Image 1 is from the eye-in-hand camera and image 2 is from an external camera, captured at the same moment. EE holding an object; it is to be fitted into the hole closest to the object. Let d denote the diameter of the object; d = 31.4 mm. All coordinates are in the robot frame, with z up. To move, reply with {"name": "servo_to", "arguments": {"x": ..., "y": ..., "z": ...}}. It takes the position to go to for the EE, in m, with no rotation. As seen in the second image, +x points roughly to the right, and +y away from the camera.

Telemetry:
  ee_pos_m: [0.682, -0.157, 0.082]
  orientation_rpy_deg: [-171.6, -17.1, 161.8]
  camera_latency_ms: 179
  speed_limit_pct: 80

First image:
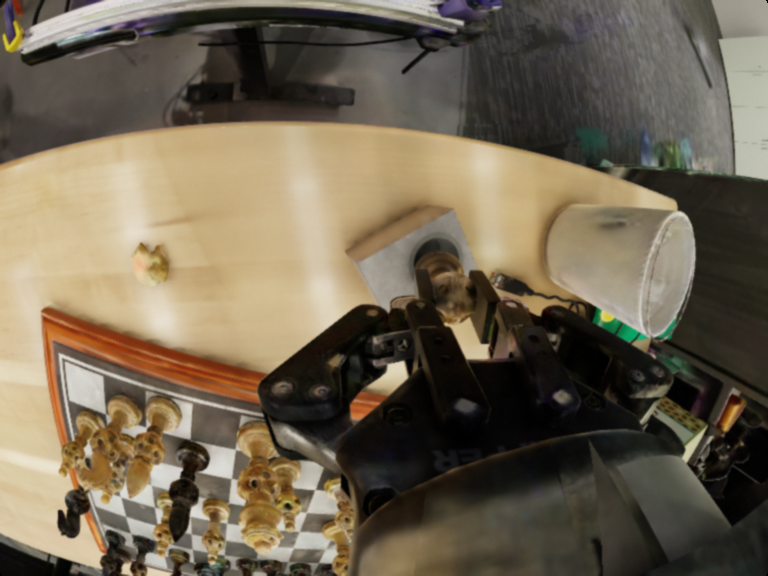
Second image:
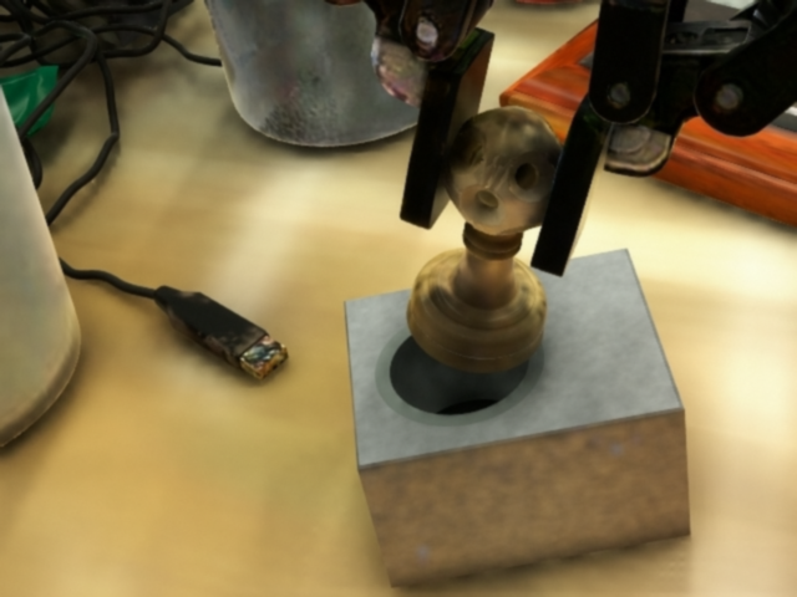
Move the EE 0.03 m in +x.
{"name": "servo_to", "arguments": {"x": 0.712, "y": -0.157, "z": 0.082}}
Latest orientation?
[-171.6, -17.1, 161.8]
